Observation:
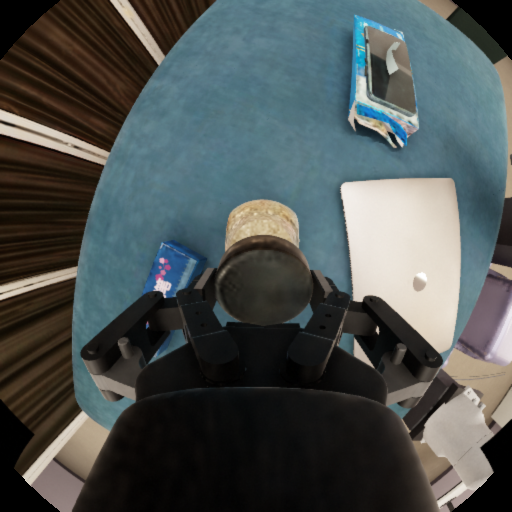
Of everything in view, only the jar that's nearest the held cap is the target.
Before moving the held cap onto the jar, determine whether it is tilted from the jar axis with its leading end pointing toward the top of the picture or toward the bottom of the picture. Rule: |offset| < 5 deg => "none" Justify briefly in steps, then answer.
Leading end at [263, 276]
10 mm back along its center line: [263, 284]
If it were straight, that would be at [263, 279]
The difference has a component of 5.5 px toward the bottom of the picture
At about 1.44 px/mm, that's 5.5 / 1.44 = 3.8 mm
Its tail end leans asin(3.8 / 10) = 22° that way, so its leading end points toward the top of the picture
Answer: Up
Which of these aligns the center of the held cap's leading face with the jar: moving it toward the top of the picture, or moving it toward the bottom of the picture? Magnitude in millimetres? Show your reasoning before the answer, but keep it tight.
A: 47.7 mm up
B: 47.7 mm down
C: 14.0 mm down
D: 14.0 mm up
Leading end at [263, 276], jar at [261, 251]
Gap along the axis ≈ 32.1 mm
Pushed straight on, it lands at [263, 268]
Its miss has a component of 16.2 px toward the bottom of the picture
Scale that way ≈ 1.16 px/mm
Offset = 16.2 / 1.16 = 14.0 mm
Answer: D
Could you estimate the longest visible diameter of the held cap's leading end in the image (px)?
91
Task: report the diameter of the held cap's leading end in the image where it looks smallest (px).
75
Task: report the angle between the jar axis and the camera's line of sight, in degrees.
7
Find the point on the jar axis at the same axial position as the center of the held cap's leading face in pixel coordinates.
[260, 257]
